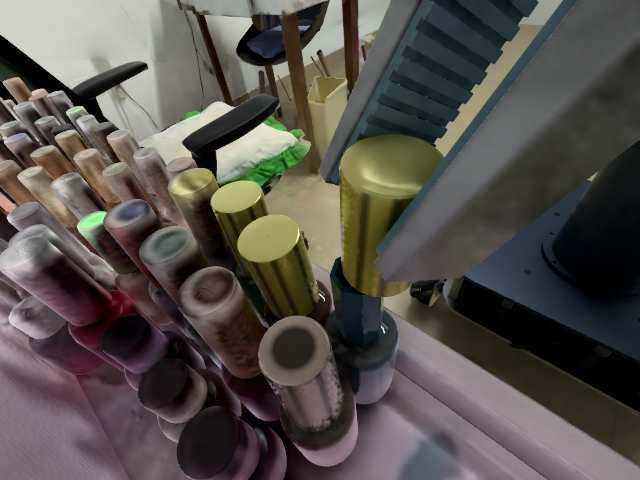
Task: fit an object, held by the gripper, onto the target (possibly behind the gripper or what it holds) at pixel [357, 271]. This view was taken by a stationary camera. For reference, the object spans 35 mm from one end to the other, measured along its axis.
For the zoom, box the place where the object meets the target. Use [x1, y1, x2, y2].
[260, 160, 500, 400]
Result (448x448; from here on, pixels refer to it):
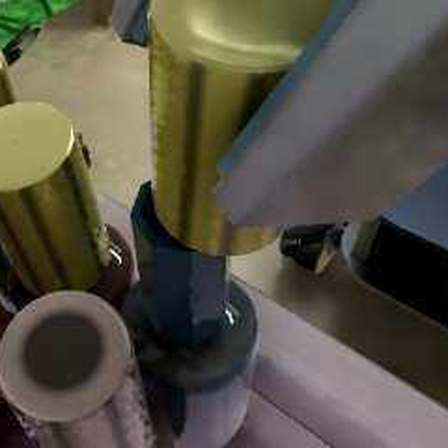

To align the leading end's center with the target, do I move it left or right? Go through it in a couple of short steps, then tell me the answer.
Leading end at (221, 195), target at (182, 208)
Gap along the axis ≈ 2.5 mm
Pushed straight on, it lands at (221, 205)
Its miss has a component of 38.5 px right
Scale that way ≈ 6.53 px/mm
Offset = 38.5 / 6.53 = 5.9 mm
Answer: left

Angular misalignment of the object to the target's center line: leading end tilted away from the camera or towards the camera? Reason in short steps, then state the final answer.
If it were straight, the object would be seen about 39° from end-on
It's seen about 35° from end-on
Its top leans 39 - 35 = 4° towards the camera, so its leading end points away from the camera
Answer: away

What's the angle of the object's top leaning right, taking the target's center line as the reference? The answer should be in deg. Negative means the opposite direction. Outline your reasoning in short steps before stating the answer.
Leading end at (221, 195)
30 mm back along its center line: (242, 42)
If it were straight, that would be at (228, 30)
The difference has a component of 13.0 px right
At about 9.15 px/mm, that's 13.0 / 9.15 = 1.4 mm
Its top leans asin(1.4 / 30) = 3° that way, so its leading end points left
Answer: 3

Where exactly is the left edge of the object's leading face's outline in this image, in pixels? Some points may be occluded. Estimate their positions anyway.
(152, 192)

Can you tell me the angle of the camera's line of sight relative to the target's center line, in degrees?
37

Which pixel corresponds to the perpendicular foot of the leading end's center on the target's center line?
(182, 198)

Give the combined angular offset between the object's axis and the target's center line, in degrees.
5
